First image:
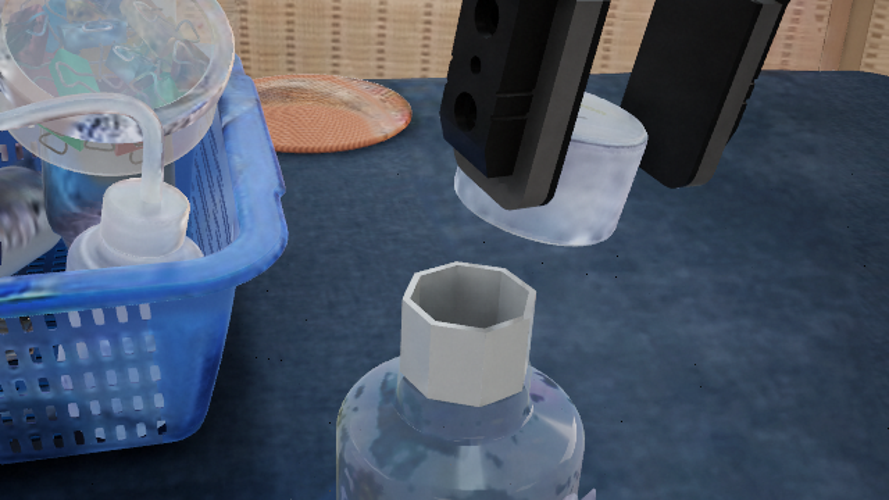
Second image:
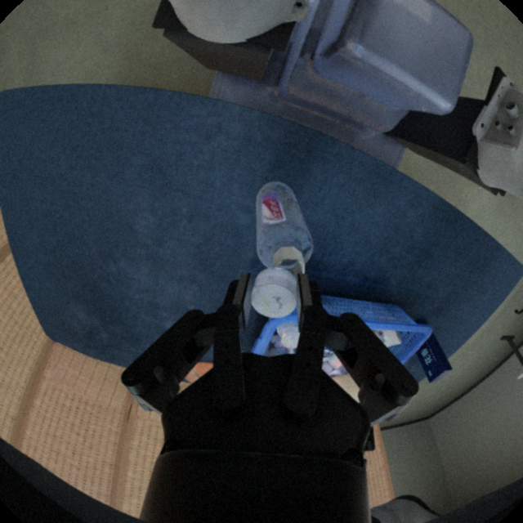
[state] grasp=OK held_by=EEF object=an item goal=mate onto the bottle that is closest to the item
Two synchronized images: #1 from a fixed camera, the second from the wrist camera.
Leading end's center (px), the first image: [532, 207]
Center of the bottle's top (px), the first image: [471, 294]
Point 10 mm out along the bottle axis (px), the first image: [474, 251]
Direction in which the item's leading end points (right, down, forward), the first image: [-0.24, 0.86, 0.44]
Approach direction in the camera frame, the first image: [-0.05, 0.87, 0.49]
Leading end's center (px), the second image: [276, 284]
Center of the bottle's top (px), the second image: [289, 271]
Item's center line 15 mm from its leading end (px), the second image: [274, 296]
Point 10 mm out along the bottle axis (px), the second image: [290, 278]
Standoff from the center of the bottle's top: 0.0174 m
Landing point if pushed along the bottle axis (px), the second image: [274, 270]
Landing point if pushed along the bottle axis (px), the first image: [524, 282]
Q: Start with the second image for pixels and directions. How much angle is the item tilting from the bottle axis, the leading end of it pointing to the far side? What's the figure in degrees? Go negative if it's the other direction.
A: 6
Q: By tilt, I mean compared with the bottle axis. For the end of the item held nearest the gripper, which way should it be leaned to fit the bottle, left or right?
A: right
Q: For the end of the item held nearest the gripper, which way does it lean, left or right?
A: left
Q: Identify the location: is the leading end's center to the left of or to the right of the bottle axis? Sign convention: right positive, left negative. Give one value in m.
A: -0.0121
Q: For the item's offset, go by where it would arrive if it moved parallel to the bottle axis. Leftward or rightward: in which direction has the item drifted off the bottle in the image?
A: Leftward
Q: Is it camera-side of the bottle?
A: Yes.
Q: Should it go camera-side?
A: No.
